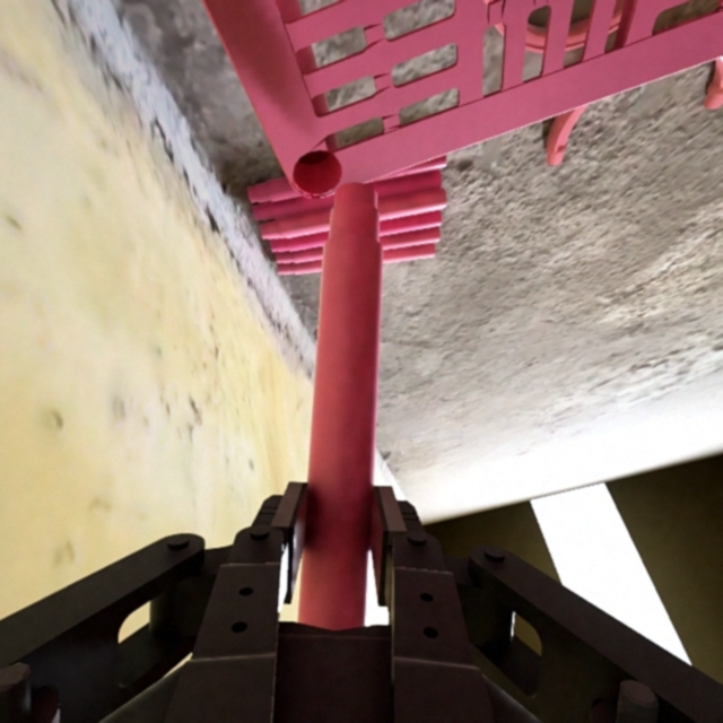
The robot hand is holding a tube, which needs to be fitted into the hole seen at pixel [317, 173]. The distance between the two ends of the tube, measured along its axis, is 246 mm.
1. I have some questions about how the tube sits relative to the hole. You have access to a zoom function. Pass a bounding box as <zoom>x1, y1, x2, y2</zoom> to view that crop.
<zoom>210, 110, 460, 360</zoom>
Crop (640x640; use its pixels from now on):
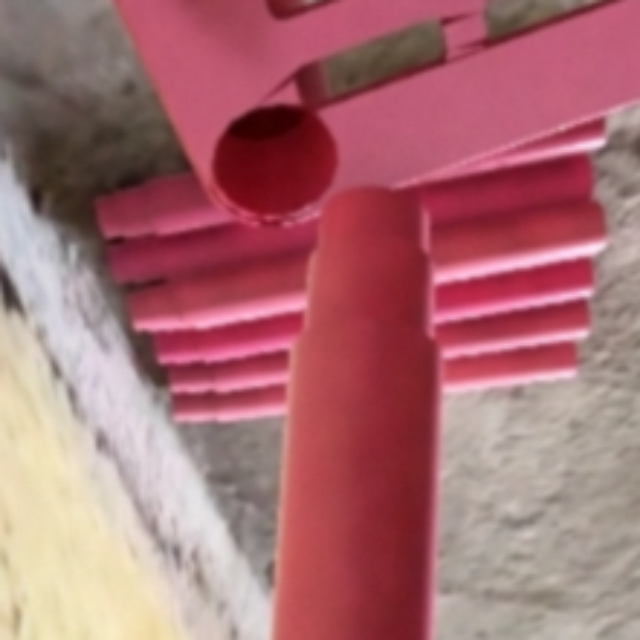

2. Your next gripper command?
Tilt the tube's tail end 16° to the right and 16° toward the viewer, pivoting on its leading end. Shift the tube 14 mm to the left and 5 mm toward the viewer. Then guide it straight in.

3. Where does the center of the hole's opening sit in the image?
(275, 163)

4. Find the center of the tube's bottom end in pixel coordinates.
(374, 219)

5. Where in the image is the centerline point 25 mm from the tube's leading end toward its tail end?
(367, 358)

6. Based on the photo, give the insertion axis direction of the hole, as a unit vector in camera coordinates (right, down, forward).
[-0.19, -0.85, 0.48]

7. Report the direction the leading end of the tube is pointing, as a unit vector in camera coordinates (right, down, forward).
[0.05, -0.98, 0.20]

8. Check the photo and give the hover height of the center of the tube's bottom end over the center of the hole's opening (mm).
14

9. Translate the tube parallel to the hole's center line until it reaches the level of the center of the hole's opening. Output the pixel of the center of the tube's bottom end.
(359, 164)

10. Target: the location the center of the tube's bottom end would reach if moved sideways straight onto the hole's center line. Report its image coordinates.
(288, 218)

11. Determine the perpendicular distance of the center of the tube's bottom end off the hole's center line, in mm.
14
